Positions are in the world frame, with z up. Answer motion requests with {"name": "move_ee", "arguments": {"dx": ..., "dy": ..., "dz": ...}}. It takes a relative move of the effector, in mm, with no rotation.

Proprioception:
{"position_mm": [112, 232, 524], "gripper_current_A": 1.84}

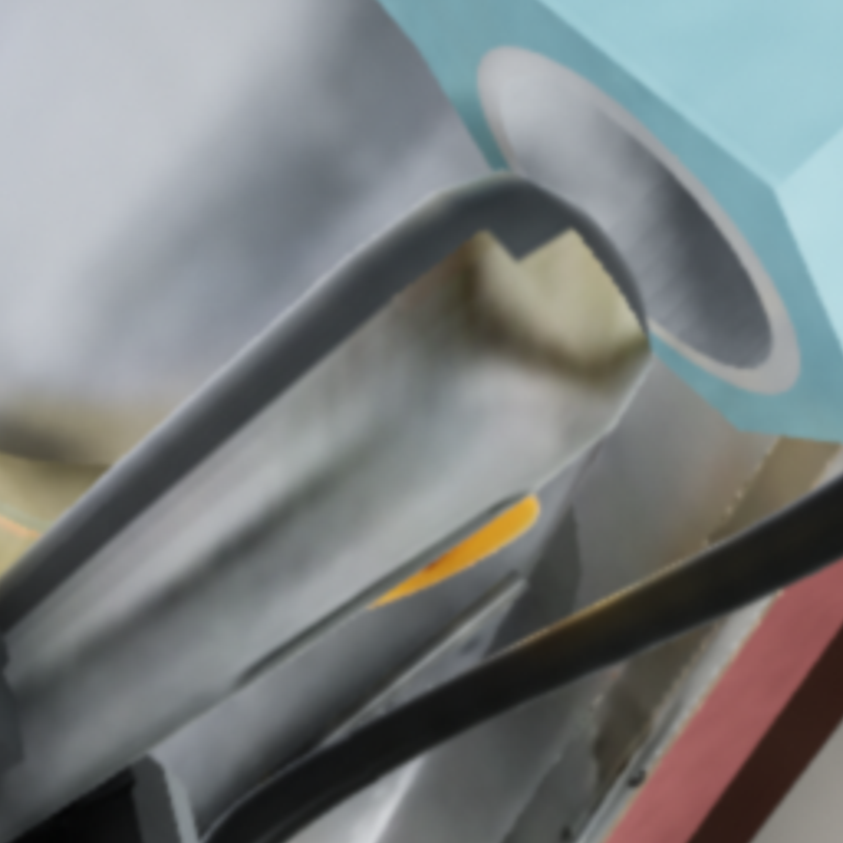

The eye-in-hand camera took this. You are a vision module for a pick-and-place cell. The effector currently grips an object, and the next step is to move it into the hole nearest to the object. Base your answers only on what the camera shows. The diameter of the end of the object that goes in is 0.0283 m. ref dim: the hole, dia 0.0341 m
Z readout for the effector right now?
524 mm

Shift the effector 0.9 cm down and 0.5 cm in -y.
{"name": "move_ee", "arguments": {"dx": 0, "dy": -5, "dz": -9}}
